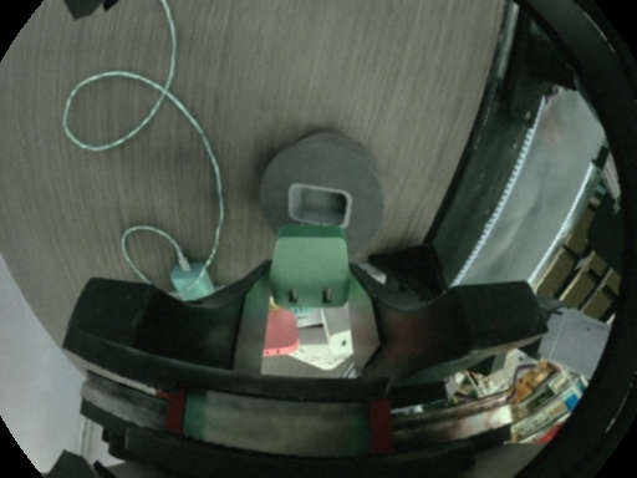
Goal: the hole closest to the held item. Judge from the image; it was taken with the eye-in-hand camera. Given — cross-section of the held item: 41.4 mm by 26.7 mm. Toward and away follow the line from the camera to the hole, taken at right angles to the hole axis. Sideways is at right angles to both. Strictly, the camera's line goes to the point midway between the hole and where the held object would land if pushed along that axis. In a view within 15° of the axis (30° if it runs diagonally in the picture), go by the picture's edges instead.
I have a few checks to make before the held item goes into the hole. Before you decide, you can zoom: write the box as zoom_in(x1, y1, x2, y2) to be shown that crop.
zoom_in(210, 150, 390, 330)
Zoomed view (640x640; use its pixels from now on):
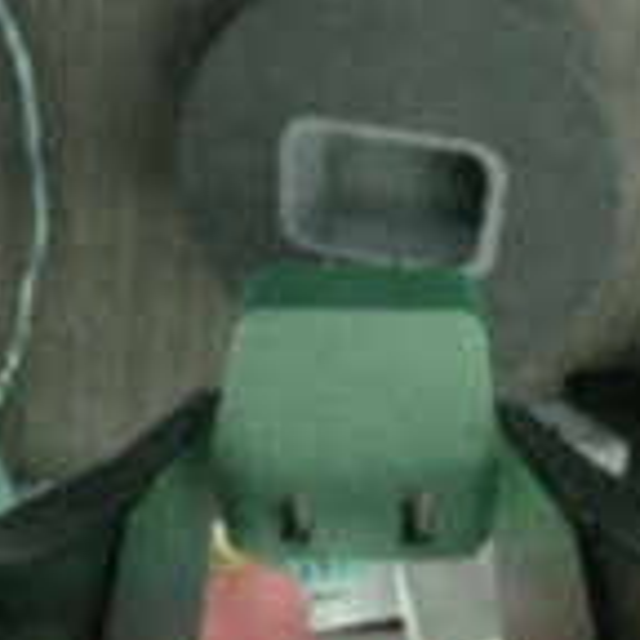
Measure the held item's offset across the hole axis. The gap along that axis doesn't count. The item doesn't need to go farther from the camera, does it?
No, it doesn't.
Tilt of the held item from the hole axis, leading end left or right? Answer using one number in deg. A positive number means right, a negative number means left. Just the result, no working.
-16.8
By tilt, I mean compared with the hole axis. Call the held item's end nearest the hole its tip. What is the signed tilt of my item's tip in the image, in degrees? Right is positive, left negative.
-16.8°
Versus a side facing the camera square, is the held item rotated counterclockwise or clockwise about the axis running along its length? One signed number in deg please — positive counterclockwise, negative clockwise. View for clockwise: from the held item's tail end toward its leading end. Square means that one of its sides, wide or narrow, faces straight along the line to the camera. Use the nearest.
2.4
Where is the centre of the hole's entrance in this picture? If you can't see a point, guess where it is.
[387, 199]
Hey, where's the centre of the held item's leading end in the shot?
[363, 265]
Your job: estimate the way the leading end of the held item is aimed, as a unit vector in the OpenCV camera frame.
[0.00, -0.64, 0.77]
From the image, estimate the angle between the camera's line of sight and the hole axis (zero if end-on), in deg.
28.4°
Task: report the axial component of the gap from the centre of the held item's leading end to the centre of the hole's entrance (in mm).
23.4 mm
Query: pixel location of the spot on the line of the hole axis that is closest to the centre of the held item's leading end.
[356, 248]
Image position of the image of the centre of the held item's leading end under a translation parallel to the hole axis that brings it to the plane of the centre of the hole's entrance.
[393, 215]
